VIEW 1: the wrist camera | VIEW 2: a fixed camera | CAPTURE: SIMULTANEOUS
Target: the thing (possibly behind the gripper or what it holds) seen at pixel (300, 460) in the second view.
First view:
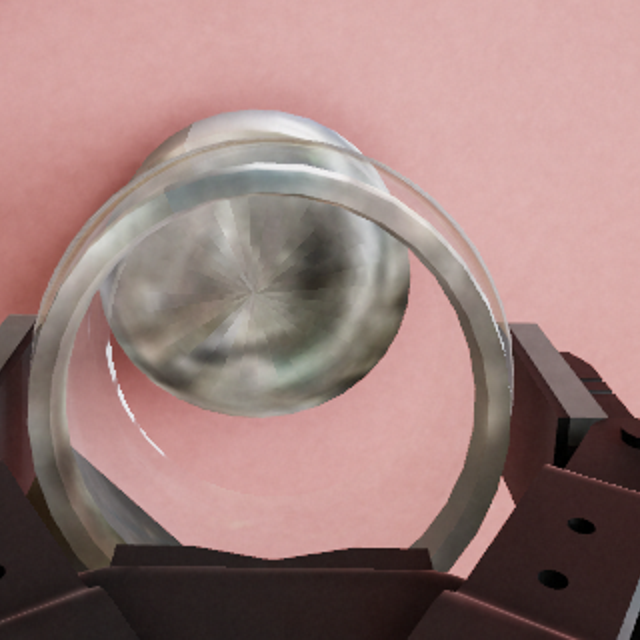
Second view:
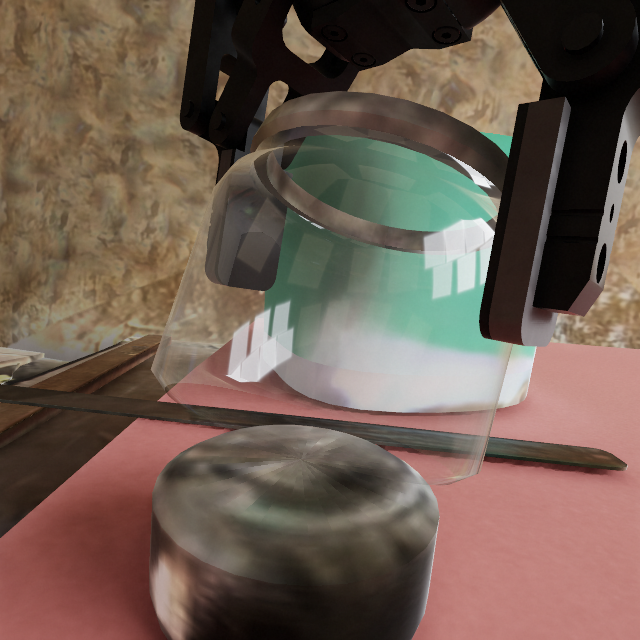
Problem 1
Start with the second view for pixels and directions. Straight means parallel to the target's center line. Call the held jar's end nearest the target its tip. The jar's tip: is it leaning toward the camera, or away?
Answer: toward

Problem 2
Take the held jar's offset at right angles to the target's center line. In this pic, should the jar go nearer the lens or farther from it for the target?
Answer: Farther

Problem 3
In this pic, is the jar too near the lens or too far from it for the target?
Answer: Too near

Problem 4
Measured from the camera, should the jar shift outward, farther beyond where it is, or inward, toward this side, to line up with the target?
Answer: Outward

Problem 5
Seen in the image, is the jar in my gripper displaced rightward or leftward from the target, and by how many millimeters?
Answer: Rightward, 1 mm

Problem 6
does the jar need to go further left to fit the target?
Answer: yes

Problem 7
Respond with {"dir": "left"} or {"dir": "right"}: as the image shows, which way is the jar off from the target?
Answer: {"dir": "right"}

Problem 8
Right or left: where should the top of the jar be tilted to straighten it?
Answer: left
